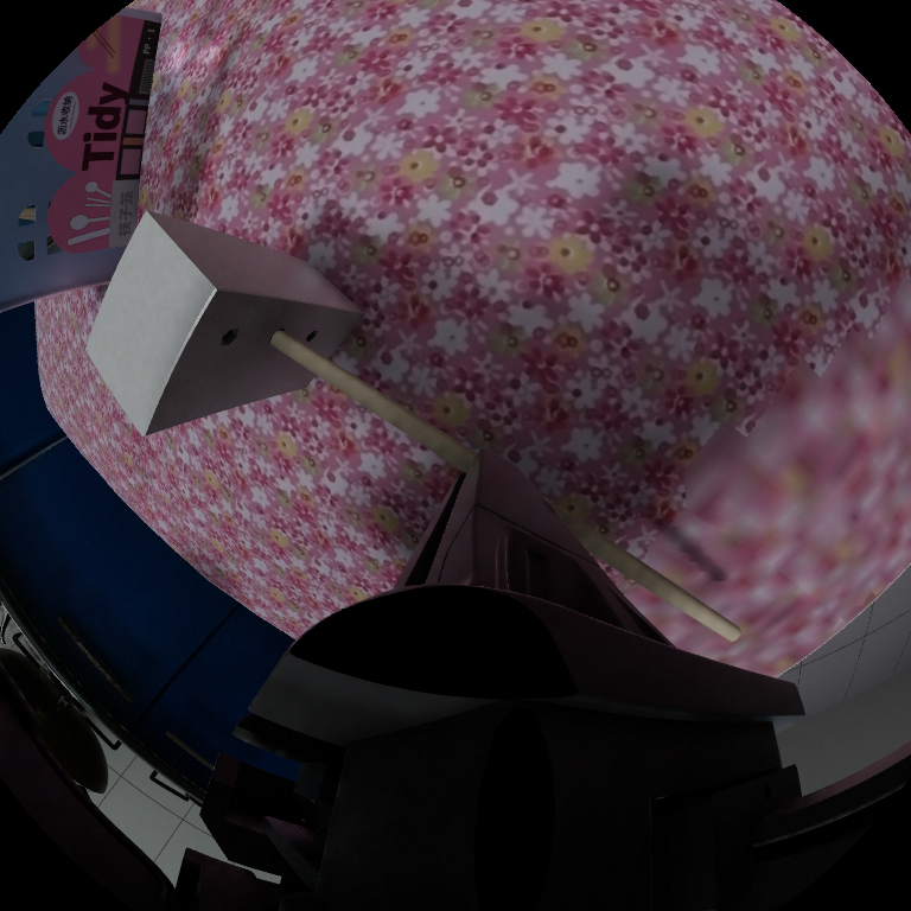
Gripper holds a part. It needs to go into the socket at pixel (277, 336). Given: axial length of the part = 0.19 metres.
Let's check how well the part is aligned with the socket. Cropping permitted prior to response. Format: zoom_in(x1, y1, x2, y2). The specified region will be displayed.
zoom_in(200, 280, 350, 430)
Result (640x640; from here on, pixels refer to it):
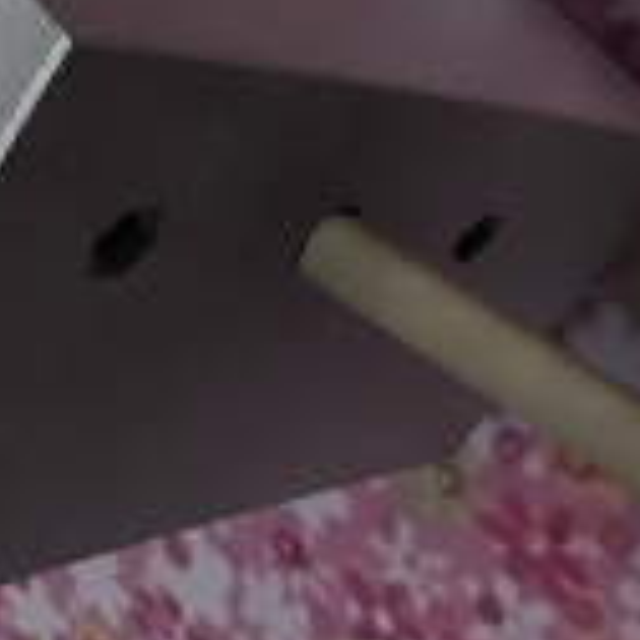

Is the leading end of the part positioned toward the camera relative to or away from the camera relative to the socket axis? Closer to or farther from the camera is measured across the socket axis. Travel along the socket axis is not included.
Toward

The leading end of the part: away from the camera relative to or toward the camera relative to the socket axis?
Toward

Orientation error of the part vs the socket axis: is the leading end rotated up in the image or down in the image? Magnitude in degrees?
Down, 11.2°

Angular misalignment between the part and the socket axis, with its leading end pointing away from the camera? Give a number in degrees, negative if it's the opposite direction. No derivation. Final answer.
-1.3

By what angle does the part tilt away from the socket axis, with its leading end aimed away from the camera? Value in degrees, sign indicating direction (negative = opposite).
-1.3

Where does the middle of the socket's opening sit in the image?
(327, 239)

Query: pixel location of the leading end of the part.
(321, 241)

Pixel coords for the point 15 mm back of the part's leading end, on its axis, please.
(521, 368)

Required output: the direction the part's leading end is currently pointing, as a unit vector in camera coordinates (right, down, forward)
[-0.83, -0.54, -0.16]

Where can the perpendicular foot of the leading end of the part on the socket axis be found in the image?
(359, 271)

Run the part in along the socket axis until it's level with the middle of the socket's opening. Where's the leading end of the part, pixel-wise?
(288, 207)
